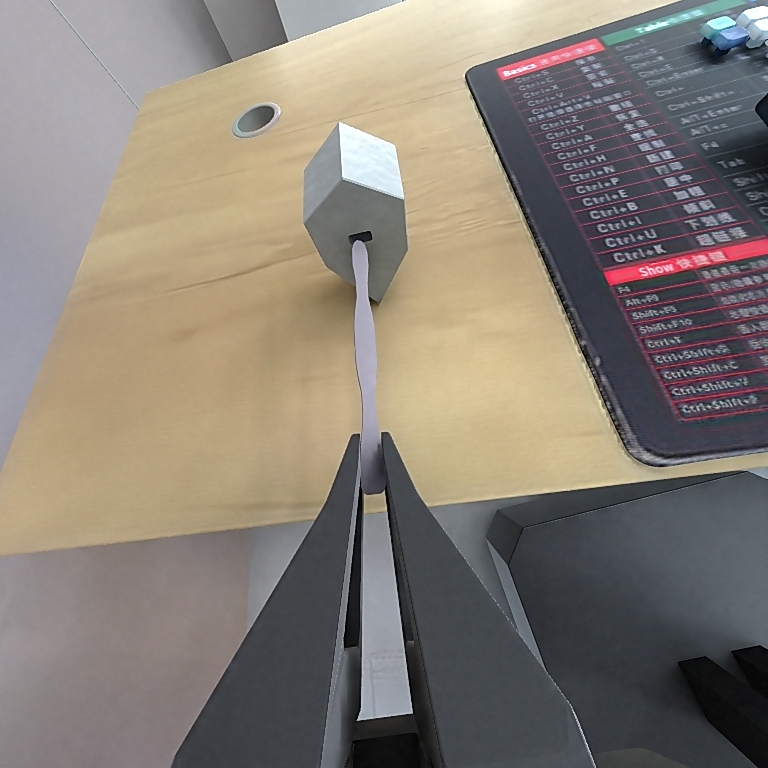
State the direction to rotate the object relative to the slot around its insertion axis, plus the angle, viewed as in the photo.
counterclockwise, 23.3°
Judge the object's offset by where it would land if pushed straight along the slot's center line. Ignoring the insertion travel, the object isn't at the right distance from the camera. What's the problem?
It's too close to the camera.
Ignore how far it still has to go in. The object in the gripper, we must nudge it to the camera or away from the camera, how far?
Away from the camera, 3.8 mm.
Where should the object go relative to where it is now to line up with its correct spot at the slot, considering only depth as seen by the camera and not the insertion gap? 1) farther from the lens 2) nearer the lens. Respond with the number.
1
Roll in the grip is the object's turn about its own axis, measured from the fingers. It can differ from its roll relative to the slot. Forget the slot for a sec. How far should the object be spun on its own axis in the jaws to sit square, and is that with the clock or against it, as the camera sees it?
12.1 degrees against the clock
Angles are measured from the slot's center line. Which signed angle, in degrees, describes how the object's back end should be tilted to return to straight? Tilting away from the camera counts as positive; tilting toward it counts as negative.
-1.8°
